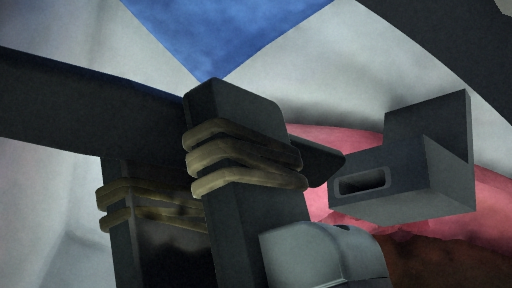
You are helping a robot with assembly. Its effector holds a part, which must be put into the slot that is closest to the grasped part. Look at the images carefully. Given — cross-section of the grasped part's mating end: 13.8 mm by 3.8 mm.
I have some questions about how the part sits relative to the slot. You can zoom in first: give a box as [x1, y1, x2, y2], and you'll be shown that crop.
[250, 130, 400, 280]
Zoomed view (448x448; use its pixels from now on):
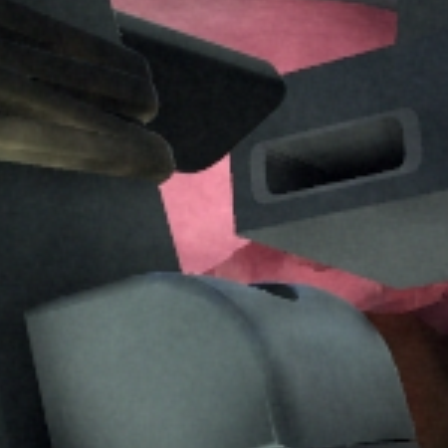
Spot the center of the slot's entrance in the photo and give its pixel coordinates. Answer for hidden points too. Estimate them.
[332, 156]
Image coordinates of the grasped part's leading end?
[243, 120]
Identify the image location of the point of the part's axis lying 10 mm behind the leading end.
[185, 106]
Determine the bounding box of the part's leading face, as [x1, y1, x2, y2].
[193, 69, 295, 171]
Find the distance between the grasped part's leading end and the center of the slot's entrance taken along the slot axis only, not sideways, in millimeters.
15.4 mm
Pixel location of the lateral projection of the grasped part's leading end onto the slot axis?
[248, 121]
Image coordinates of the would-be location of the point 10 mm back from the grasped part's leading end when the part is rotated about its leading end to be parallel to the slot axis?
[181, 94]
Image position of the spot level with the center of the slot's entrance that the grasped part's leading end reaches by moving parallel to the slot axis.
[327, 156]
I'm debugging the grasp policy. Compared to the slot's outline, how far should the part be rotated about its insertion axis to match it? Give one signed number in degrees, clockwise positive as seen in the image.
29°
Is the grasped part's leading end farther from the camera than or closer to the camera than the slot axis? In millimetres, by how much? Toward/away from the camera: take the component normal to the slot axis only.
Farther, 0.5 mm
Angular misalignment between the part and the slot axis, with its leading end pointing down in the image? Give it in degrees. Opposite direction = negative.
-5
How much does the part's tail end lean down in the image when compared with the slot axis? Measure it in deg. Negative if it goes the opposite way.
5
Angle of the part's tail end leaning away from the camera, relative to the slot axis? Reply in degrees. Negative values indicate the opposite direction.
-5
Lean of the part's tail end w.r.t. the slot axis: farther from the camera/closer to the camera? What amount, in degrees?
Closer, 5 degrees
